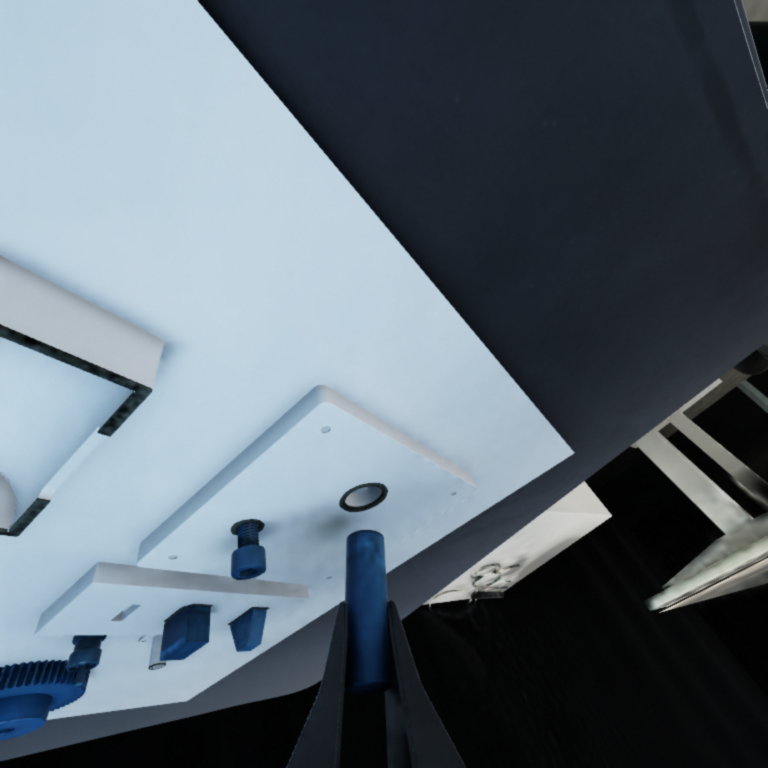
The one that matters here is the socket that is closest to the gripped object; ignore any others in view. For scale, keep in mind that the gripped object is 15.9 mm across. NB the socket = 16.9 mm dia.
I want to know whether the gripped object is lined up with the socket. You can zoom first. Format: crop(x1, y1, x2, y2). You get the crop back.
crop(210, 470, 480, 740)
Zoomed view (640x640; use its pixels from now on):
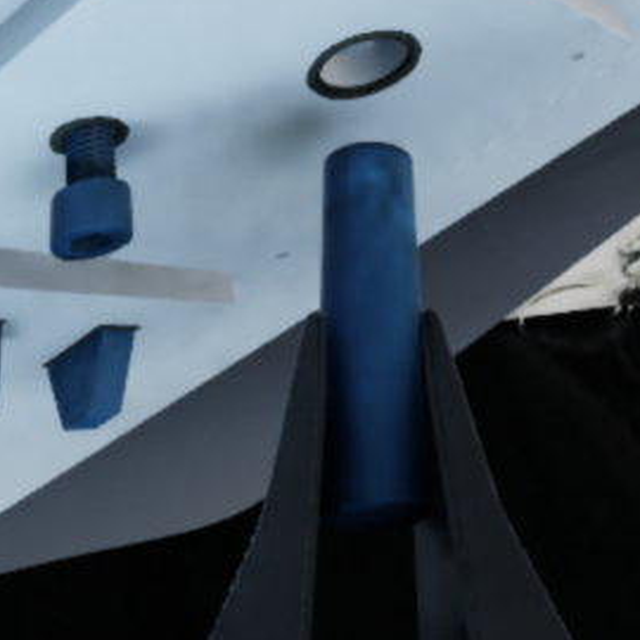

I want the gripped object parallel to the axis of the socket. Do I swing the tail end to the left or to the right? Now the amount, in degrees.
13.1 degrees right

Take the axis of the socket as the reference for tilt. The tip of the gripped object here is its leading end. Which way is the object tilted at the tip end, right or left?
Right

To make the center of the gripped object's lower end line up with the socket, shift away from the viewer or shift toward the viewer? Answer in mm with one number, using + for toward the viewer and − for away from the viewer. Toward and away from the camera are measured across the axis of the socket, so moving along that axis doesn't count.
6.0

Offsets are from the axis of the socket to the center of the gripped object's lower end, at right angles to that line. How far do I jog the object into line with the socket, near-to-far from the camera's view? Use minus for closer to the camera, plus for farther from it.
-6.0 mm

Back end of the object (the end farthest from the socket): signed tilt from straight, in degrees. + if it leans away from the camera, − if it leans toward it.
-2.9°

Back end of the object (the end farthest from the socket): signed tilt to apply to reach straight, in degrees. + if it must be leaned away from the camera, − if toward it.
2.9°

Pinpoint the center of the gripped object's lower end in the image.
(368, 161)

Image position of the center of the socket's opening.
(365, 65)

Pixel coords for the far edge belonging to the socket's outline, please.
(370, 87)

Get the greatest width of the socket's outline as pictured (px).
92

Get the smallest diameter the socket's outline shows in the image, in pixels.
46

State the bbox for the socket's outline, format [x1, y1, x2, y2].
[320, 38, 409, 91]

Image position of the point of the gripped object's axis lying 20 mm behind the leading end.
(370, 283)

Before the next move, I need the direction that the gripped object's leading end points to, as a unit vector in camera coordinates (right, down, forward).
[-0.05, -0.66, 0.75]

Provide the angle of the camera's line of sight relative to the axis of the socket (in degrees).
60.5

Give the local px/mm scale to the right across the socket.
5.4

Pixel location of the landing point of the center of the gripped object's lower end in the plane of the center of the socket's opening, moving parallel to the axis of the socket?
(348, 87)

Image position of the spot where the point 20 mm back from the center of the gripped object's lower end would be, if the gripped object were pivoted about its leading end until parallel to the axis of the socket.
(398, 279)

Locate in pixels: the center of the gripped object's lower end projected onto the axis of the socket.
(386, 140)
